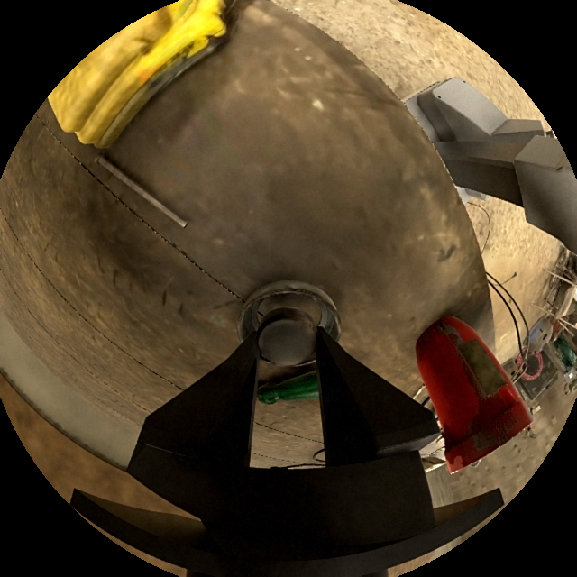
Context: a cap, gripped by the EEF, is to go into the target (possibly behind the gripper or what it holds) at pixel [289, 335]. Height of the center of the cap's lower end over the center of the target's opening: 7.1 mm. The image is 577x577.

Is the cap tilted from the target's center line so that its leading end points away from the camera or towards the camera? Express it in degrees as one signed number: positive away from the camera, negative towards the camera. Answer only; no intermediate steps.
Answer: 10
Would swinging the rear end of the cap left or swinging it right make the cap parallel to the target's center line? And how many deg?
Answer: 0°
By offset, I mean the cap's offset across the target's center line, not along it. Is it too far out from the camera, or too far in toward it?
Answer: Too far in toward the camera, 9 mm.
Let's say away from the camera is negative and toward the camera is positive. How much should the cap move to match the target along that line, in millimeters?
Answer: -9 mm
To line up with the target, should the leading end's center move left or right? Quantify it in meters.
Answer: 0.001 m right
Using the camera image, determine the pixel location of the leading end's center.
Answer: (287, 332)
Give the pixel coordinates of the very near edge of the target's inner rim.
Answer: (289, 293)
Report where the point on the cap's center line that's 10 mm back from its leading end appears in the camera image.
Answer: (287, 342)
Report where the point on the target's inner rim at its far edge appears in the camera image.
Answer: (288, 365)
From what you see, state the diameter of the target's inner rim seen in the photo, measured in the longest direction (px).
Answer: 99
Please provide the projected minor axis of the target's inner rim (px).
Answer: 72
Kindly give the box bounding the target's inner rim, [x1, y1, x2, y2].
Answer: [239, 293, 338, 365]
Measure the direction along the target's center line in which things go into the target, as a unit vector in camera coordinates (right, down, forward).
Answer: [0.01, -0.52, 0.85]
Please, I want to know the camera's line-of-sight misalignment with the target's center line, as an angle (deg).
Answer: 44
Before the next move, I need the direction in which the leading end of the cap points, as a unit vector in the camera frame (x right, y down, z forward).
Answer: [0.00, -0.37, 0.93]
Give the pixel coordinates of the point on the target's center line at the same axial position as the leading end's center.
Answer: (289, 343)
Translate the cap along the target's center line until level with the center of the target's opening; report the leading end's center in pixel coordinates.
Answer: (287, 323)
